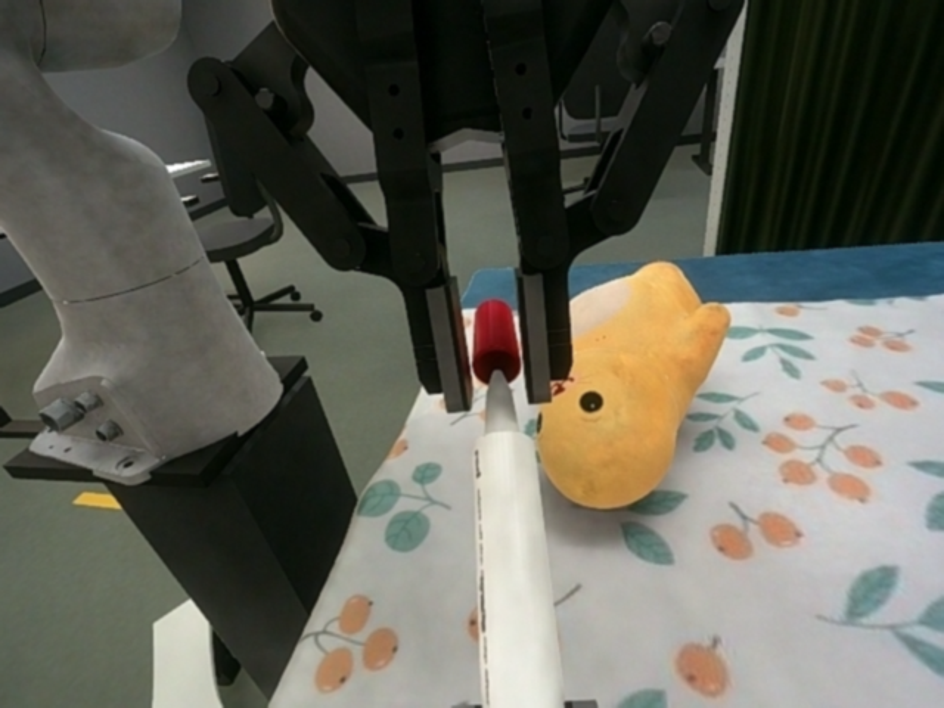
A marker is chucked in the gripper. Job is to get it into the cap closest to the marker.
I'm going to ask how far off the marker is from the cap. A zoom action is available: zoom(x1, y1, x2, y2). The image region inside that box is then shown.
zoom(410, 310, 560, 460)
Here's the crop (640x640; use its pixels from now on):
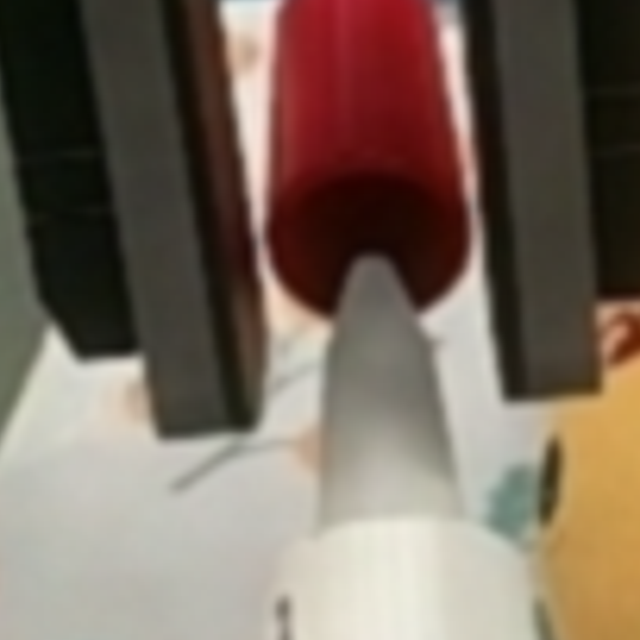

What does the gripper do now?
Swing the marker's tail end 21 deg closer to the camera, pivoting on its leading end. Then guide it straight in.

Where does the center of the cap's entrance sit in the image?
[369, 249]

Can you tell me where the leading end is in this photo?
[371, 265]

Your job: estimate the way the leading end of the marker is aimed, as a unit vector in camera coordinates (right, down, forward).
[-0.03, -0.79, 0.61]

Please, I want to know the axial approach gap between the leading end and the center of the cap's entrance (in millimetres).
3.0 mm

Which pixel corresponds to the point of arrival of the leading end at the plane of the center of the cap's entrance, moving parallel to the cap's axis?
[370, 243]
